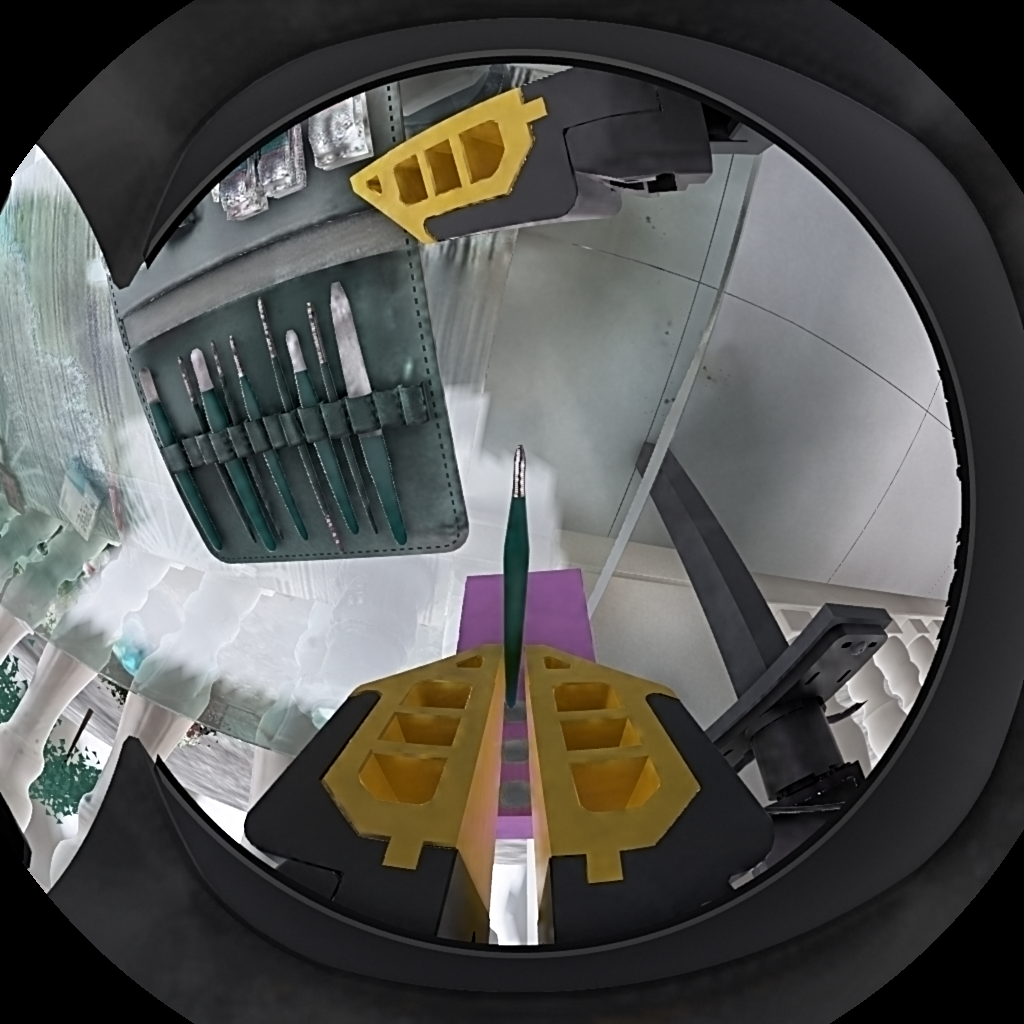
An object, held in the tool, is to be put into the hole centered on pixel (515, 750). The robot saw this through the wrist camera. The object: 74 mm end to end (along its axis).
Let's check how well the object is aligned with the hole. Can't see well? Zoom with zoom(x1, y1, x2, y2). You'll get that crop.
zoom(420, 610, 600, 790)
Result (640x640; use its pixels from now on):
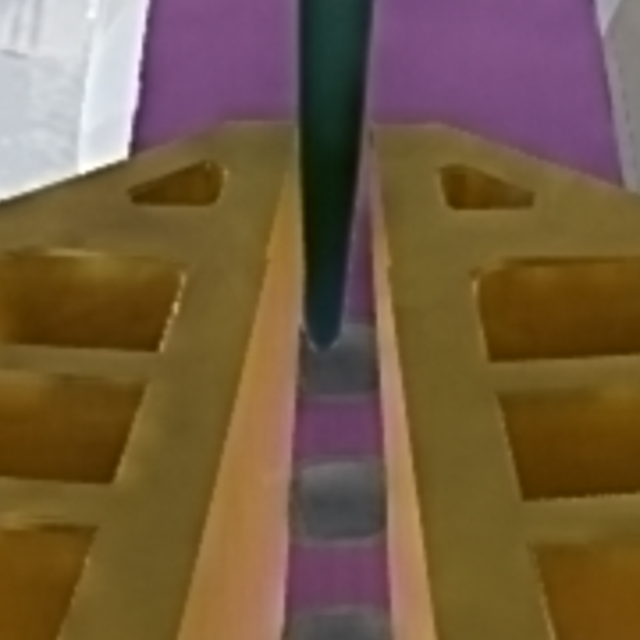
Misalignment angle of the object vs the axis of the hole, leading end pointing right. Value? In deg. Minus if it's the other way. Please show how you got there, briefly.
Leading end at [322, 345]
30 mm back along its center line: [333, 86]
If it were straight, that would be at [271, 112]
The difference has a component of 66.9 px right
At about 16.14 px/mm, that's 66.9 / 16.14 = 4.1 mm
Its tail end leans asin(4.1 / 30) = 8° that way, so its leading end points left
Final answer: -8
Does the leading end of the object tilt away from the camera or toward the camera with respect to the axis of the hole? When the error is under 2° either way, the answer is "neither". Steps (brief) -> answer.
If it were straight, the object would be seen about 30° from end-on
It's seen about 33° from end-on
Its tail end leans 33 - 30 = 3° away from the camera, so its leading end points toward the camera
Final answer: Toward
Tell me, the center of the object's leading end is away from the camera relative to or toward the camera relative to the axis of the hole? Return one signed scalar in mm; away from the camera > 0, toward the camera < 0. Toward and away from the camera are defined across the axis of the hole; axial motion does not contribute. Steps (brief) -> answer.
Leading end at [322, 345], hole at [340, 500]
Gap along the axis ≈ 16.0 mm
Pushed straight in, it lands at [342, 431]
Its miss has a component of 66.6 px away from the camera
Scale that way ≈ 10.34 px/mm
Offset = 66.6 / 10.34 = 6.4 mm
Final answer: +6.4
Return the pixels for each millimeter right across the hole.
12.1
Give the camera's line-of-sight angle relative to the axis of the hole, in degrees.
24°
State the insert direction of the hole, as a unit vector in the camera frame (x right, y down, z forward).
[0.10, 0.82, 0.56]
